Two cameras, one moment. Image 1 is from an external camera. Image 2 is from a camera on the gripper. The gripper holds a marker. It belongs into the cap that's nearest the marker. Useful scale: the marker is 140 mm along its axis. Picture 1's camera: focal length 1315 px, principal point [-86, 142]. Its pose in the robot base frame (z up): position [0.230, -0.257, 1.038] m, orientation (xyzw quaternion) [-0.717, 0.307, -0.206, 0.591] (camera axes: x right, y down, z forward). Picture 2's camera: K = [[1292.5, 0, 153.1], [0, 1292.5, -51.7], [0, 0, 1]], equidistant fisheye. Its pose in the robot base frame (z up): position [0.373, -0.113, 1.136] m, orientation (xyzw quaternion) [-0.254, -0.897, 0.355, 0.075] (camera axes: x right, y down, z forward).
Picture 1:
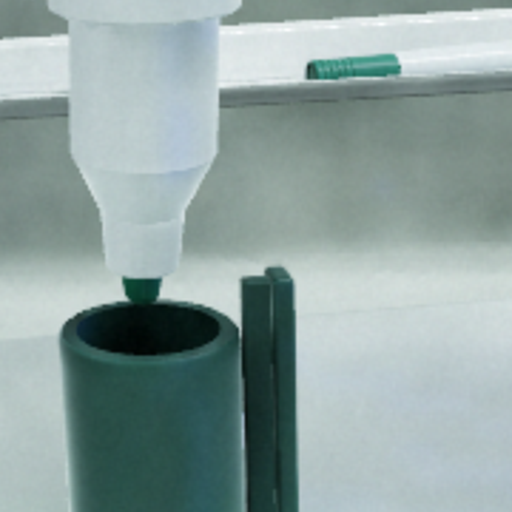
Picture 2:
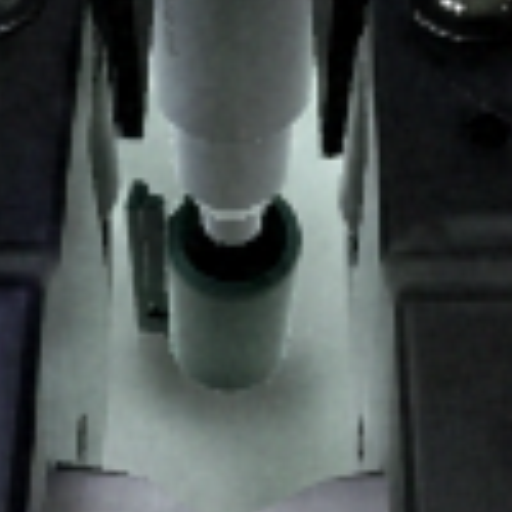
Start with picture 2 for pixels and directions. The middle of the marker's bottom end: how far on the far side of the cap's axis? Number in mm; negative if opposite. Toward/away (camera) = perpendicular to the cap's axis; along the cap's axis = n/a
-2.0

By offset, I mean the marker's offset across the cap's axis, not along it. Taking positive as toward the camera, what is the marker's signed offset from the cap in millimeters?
+2.0 mm

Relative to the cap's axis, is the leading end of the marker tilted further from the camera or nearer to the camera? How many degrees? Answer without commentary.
nearer, 5°

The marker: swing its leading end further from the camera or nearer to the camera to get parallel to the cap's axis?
further
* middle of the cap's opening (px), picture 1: [147, 329]
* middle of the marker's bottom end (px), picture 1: [142, 303]
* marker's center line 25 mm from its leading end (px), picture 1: [143, 57]
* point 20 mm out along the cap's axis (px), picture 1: [141, 129]
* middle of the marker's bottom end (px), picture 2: [231, 240]
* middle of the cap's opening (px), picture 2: [233, 234]
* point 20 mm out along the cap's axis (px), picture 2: [234, 149]
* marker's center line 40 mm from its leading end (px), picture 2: [232, 17]
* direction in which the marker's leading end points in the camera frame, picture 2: [0.04, 0.74, 0.67]
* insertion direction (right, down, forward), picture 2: [0.05, 0.67, 0.74]
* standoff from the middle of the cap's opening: 2.0 mm
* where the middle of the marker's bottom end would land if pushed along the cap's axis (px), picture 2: [231, 248]
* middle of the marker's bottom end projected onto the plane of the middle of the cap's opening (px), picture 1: [142, 322]
